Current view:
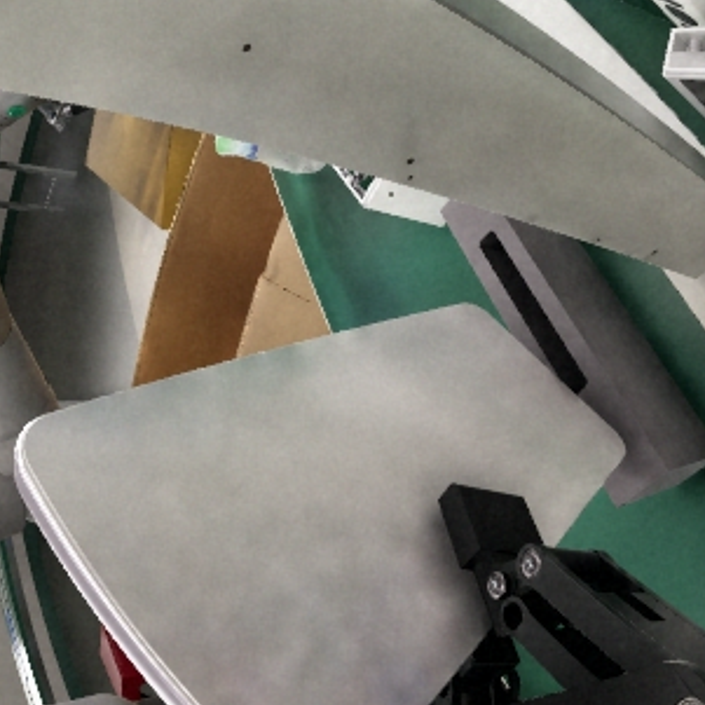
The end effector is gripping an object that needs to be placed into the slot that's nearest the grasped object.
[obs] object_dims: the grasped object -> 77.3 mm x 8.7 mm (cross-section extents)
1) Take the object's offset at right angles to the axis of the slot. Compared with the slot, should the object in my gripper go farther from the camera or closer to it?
It should go farther from the camera.

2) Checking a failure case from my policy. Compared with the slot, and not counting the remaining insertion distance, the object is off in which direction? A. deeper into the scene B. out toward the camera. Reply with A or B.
B

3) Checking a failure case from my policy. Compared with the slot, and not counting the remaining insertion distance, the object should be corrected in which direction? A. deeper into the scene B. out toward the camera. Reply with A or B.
A

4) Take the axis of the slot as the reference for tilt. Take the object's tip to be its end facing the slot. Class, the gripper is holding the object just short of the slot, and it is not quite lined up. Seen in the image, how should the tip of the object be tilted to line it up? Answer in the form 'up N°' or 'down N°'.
down 10.9°

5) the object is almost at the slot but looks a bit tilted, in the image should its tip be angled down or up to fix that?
its tip should be angled down.

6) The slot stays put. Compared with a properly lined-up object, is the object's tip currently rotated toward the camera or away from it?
The tip is rotated 14.3° away from the camera.

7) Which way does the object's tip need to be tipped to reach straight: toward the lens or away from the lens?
Toward the lens, by 14.3°.

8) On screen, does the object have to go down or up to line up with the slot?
Up

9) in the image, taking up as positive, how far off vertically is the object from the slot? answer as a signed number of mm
-25.4 mm

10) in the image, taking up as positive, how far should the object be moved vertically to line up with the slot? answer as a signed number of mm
+25.4 mm

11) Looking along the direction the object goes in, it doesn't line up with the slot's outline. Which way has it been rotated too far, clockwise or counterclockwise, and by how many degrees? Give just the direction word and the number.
counterclockwise 8.6
